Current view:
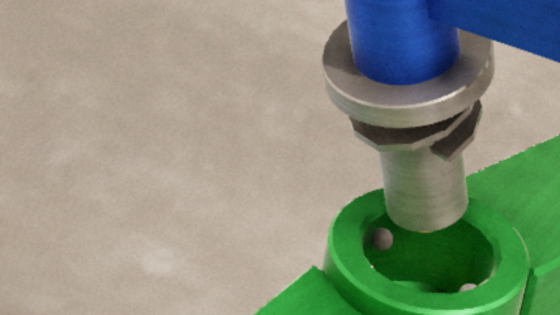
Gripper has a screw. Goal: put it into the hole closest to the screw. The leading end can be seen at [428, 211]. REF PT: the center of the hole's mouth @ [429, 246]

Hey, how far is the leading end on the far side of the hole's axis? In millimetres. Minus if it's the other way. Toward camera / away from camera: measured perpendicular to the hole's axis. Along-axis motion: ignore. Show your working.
Leading end at [428, 211], hole at [429, 246]
Gap along the axis ≈ 4.1 mm
Pushed straight in, it lands at [423, 233]
Its miss has a component of 12.1 px to the far side
Scale that way ≈ 4.16 px/mm
Offset = 12.1 / 4.16 = 2.9 mm
=> +2.9

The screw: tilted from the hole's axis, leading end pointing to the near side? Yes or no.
no

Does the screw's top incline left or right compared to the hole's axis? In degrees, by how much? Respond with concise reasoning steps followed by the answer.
Leading end at [428, 211]
30 mm back along its center line: [406, 52]
If it were straight, that would be at [461, 41]
The difference has a component of 51.7 px left
At about 7.21 px/mm, that's 51.7 / 7.21 = 7.2 mm
Its top leans asin(7.2 / 30) = 14° that way, so its leading end points right
=> left, 14 degrees
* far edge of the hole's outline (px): [437, 205]
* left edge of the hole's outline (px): [361, 232]
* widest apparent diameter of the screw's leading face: 82 px
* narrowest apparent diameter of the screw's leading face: 55 px
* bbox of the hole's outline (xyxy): [362, 204, 496, 290]
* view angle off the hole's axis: 52 degrees
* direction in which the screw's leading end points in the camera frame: [0.11, 0.73, 0.68]
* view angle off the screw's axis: 47 degrees
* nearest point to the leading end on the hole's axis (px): [434, 224]
